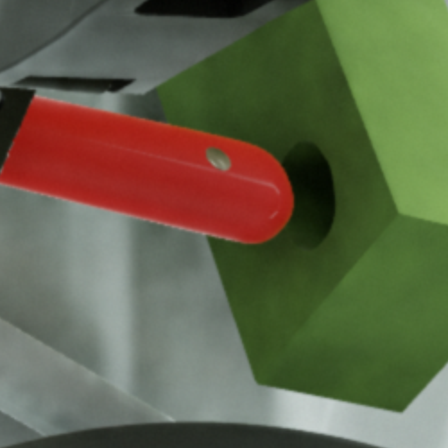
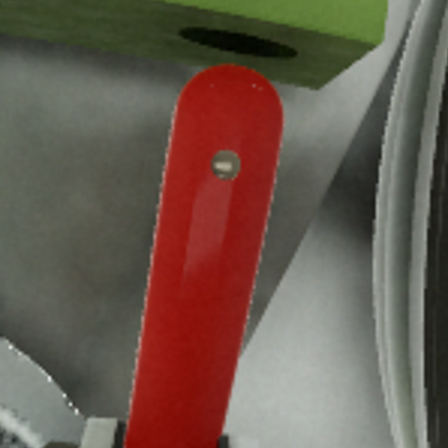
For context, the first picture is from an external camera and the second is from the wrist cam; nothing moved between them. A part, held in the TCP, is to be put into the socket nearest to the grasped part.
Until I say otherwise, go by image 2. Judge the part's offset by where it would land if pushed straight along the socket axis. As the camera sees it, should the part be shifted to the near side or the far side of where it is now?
the near side
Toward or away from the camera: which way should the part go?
Toward the camera
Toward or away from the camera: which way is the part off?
Away from the camera
